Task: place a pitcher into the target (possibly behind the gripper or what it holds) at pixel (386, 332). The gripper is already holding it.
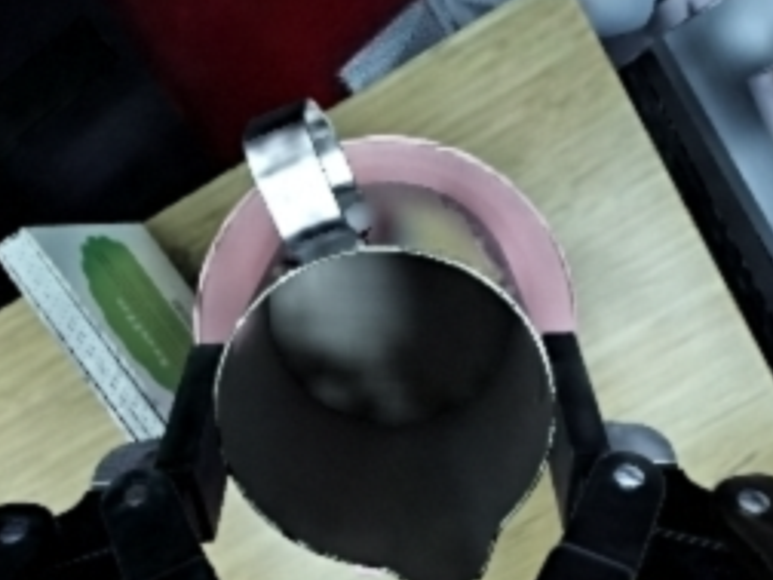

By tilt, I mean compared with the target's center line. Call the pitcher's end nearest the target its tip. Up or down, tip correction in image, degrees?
Down 8°
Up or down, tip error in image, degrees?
Up 8°
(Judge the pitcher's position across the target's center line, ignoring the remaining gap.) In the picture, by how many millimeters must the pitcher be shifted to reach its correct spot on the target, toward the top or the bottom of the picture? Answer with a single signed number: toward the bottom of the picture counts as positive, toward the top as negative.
+9.3 mm
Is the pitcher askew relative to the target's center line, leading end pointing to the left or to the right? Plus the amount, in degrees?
left, 1°
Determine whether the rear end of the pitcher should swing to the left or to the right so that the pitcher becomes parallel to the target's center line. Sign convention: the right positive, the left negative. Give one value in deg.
-1
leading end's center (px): (390, 309)
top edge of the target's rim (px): (385, 140)
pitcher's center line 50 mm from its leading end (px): (387, 362)
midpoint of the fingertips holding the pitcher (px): (386, 350)
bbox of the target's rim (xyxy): [199, 142, 573, 510]
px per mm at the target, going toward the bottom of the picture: 3.0
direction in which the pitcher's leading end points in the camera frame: [-0.01, -0.28, 0.96]
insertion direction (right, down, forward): [0.01, -0.14, 0.99]
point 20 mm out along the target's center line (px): (384, 343)
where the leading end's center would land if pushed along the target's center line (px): (391, 304)
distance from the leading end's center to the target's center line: 9.5 mm
